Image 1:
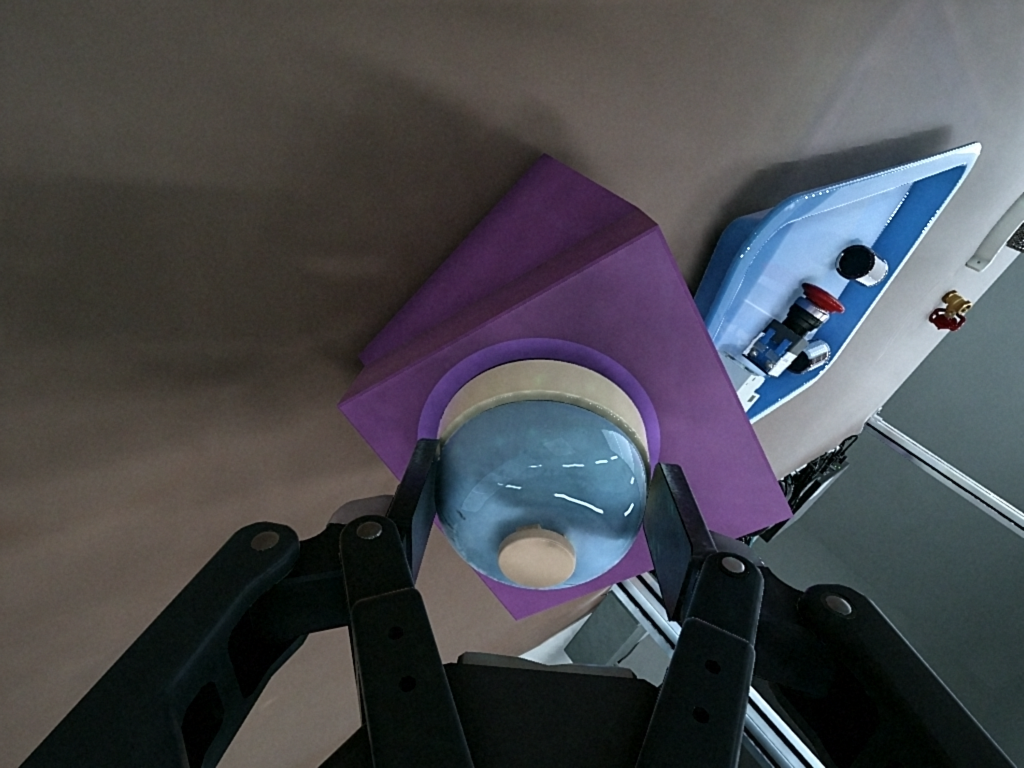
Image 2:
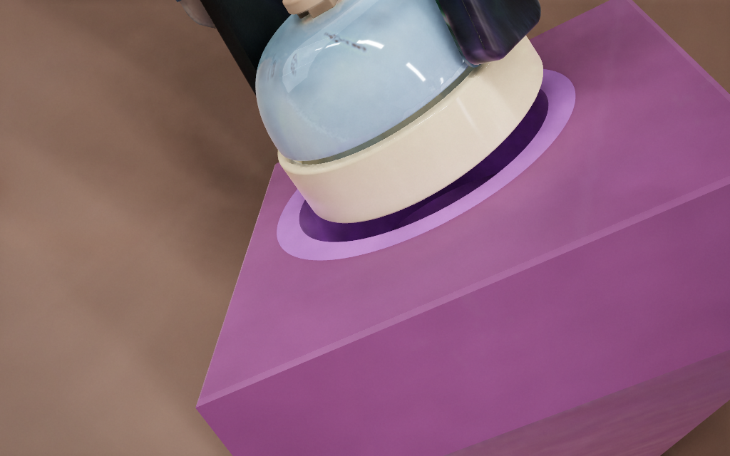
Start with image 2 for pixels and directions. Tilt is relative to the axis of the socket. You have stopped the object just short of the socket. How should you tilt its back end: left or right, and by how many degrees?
Right, 5.4°
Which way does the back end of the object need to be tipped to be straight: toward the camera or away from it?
The back end needs to be tipped away from the camera.
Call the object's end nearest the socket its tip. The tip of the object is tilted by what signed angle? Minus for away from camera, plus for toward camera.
-4.1°
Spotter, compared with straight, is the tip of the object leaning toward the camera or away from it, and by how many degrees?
Away from the camera, 4.1°
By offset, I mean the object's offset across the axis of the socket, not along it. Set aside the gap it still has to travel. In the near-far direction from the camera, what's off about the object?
It's too far from the camera.
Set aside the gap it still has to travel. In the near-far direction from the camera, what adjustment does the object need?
Move it nearer the camera.
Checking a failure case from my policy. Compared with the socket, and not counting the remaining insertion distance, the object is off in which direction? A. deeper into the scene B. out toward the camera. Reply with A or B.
A
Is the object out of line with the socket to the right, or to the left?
right
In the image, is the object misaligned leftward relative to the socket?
No
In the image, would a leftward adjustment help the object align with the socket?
Yes
